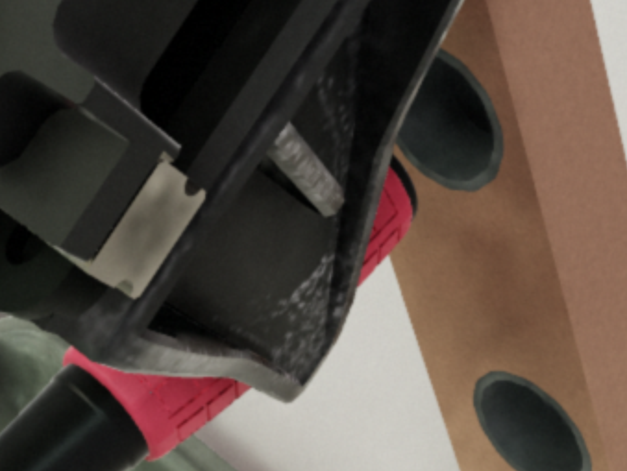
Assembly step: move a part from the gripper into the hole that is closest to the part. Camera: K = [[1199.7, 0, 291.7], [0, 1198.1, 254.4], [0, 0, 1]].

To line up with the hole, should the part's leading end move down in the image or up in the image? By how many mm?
Up, 2.0 mm
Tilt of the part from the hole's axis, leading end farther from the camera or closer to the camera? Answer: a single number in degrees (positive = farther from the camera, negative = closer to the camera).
-4
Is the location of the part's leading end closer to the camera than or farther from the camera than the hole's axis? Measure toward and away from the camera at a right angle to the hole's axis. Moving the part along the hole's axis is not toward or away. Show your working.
Leading end at [380, 171], hole at [437, 117]
Gap along the axis ≈ 12.3 mm
Pushed straight in, it lands at [434, 135]
Its miss has a component of 12.3 px farther from the camera
Scale that way ≈ 3.93 px/mm
Offset = 12.3 / 3.93 = 3.1 mm
Final answer: Farther
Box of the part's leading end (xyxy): [338, 124, 424, 217]
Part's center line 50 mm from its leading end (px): [138, 382]
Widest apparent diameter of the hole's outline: 143 px
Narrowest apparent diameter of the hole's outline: 88 px
